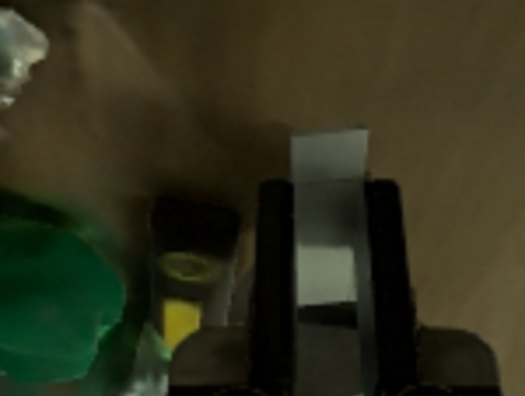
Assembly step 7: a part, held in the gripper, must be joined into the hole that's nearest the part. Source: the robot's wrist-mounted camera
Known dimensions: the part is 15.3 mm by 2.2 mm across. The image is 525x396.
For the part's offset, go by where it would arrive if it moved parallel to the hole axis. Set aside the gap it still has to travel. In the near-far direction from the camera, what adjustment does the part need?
Move it nearer the camera.

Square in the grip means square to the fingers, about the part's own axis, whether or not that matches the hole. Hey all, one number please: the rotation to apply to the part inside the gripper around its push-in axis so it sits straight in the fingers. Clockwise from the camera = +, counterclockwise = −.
6.4°

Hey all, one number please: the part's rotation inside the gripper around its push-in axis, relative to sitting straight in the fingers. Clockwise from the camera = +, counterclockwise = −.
-6.4°

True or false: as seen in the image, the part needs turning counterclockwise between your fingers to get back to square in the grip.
False

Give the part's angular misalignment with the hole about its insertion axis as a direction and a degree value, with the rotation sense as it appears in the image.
anticlockwise 14.1 deg

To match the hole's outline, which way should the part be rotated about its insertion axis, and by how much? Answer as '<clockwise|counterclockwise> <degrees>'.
clockwise 14.1

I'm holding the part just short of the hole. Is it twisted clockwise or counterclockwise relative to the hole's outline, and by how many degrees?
Counterclockwise, 14.1 degrees.

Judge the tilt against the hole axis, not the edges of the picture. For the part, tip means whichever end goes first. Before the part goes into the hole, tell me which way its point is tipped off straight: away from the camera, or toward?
Away

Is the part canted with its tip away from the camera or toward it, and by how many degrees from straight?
Tip away from the camera, 1.6°

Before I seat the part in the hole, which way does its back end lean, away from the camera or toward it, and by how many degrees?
Toward the camera, by 1.6 degrees.
